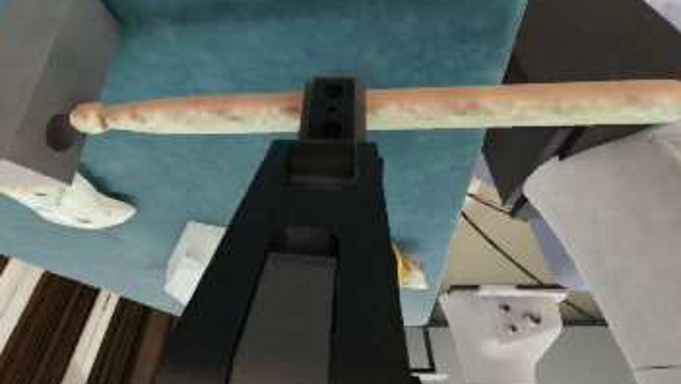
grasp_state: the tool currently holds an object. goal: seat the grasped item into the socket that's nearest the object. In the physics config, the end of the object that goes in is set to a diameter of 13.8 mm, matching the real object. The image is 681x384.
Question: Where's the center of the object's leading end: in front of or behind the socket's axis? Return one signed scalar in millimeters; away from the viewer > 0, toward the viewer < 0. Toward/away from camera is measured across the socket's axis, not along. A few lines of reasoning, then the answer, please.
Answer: Leading end at (72,118), socket at (61,132)
Gap along the axis ≈ 2.1 mm
Pushed straight in, it lands at (68,118)
Its miss has a component of 7.1 px away from the viewer
Scale that way ≈ 1.72 px/mm
Offset = 7.1 / 1.72 = 4.1 mm
Answer: 4.1
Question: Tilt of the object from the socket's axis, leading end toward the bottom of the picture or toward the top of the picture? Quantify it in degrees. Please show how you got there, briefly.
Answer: Leading end at (72,118)
50 mm back along its center line: (178,115)
If it were straight, that would be at (181,115)
The difference has a component of 0.4 px toward the top of the picture
At about 2.32 px/mm, that's 0.4 / 2.32 = 0.2 mm
Its back end leans asin(0.2 / 50) = 0° that way
Answer: 0 deg
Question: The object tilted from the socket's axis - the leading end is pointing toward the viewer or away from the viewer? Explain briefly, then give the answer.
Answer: If it were straight, the object would be seen about 52° from end-on
It's seen about 49° from end-on
Its back end leans 52 - 49 = 3° toward the viewer, so its leading end points away from the viewer
Answer: away
